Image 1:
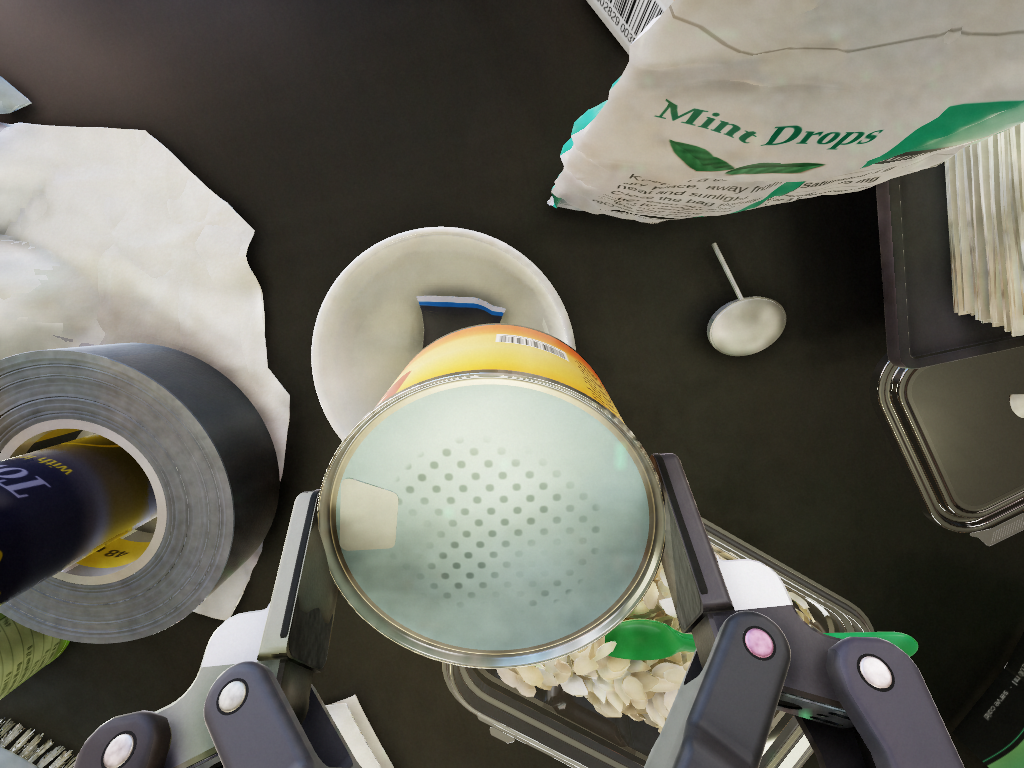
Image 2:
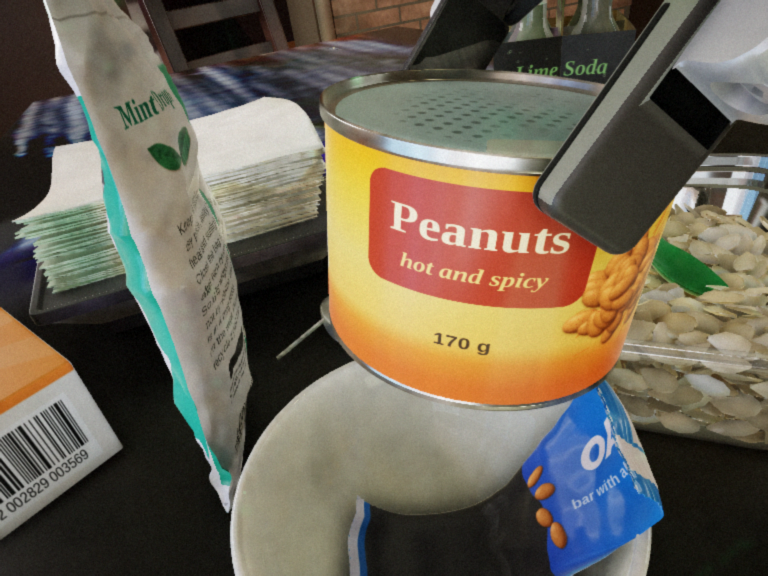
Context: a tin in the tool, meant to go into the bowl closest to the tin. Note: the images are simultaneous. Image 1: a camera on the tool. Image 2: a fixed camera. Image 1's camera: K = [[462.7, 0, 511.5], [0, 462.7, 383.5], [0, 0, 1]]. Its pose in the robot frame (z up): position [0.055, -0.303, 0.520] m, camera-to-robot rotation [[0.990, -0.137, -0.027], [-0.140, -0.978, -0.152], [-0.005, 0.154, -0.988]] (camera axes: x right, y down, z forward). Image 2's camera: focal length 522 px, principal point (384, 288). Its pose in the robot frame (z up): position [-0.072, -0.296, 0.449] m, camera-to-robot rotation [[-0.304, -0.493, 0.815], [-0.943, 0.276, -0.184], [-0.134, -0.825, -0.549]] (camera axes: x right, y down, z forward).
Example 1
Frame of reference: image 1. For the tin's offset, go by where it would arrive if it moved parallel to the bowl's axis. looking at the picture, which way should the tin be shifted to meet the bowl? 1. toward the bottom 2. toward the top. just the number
2
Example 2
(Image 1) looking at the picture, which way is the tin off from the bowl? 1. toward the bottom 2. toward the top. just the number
1
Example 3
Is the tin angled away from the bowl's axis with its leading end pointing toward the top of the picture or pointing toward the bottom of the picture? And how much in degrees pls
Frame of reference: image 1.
up, 9.9°
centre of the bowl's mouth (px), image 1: (443, 364)
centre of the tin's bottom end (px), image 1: (499, 435)
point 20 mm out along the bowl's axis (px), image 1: (435, 370)
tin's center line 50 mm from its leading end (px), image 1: (493, 516)
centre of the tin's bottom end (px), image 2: (471, 308)
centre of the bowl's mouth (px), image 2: (429, 471)
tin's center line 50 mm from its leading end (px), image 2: (496, 140)
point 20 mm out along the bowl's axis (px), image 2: (422, 424)
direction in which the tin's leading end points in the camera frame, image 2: [-0.04, 0.85, 0.53]
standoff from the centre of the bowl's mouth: 35.2 mm
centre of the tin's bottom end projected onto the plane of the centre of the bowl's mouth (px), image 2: (475, 393)
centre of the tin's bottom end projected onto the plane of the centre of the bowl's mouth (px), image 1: (501, 414)
